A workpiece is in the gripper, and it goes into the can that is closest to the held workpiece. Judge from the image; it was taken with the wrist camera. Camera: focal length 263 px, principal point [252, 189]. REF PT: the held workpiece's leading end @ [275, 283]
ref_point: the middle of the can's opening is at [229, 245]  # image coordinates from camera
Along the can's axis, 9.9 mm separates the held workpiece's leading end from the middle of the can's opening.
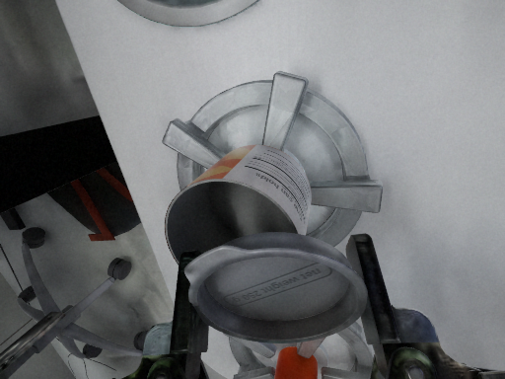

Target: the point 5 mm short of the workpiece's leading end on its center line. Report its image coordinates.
[275, 294]
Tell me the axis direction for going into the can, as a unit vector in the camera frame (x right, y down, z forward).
[0.27, -0.40, 0.88]
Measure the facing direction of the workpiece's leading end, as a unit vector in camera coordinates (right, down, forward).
[0.05, -0.62, 0.78]
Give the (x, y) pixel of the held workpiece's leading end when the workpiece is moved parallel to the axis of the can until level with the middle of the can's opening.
[279, 267]
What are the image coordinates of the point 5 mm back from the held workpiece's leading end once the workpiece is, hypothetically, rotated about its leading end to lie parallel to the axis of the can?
[273, 292]
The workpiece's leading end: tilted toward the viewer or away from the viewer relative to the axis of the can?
Toward
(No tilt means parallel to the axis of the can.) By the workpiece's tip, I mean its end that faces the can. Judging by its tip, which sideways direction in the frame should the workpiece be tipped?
Right
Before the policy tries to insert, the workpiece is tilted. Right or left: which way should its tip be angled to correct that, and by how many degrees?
Right, 16 degrees
